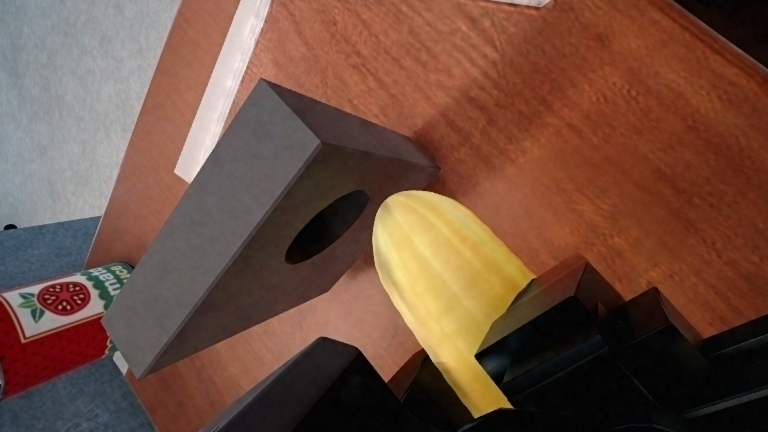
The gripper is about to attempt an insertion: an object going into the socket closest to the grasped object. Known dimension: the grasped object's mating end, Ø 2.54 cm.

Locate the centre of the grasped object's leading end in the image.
[386, 199]
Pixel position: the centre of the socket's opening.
[329, 227]
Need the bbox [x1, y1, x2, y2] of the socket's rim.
[284, 189, 369, 264]
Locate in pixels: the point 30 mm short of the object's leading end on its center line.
[471, 299]
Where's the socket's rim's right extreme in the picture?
[369, 191]
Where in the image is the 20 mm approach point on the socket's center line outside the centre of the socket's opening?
[376, 281]
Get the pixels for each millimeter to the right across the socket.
3.6
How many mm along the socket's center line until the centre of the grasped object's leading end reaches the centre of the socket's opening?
9 mm
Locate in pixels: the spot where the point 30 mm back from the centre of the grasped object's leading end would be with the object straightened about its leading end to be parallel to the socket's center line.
[478, 295]
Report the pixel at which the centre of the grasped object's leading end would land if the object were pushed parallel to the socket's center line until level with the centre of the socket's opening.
[362, 173]
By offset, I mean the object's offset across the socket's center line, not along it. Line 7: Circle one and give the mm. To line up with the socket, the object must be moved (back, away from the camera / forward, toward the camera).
Back, away from the camera, 15 mm
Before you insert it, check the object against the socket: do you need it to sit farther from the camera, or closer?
Farther
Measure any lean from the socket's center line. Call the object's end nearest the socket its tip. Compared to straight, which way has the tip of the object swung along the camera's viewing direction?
Toward the camera
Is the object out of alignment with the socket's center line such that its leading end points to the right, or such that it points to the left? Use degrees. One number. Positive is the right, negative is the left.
3
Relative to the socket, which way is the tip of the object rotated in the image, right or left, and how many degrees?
Right, 3 degrees
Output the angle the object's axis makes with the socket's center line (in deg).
6°
